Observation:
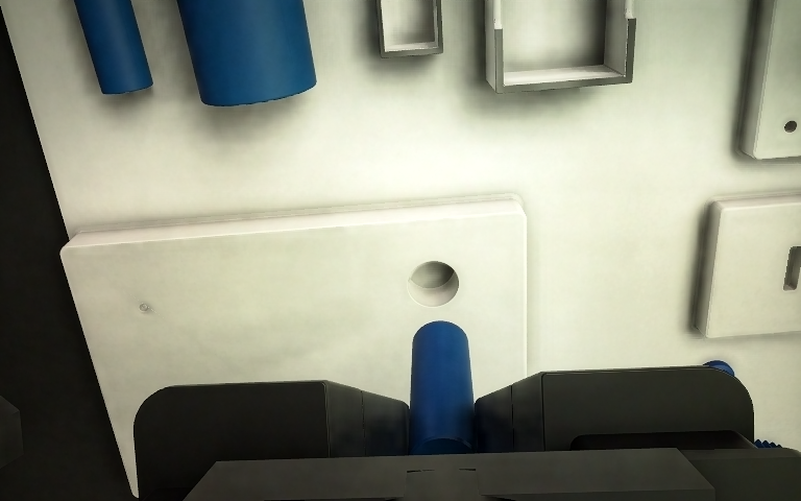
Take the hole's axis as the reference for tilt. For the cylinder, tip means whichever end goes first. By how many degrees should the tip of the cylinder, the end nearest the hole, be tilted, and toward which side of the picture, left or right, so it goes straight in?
4° to the left

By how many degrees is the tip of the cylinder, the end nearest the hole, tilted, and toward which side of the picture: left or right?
4° to the right

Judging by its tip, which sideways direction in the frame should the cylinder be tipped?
Left

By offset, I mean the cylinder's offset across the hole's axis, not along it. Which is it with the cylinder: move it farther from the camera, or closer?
Move it closer to the camera, 2.0 mm.
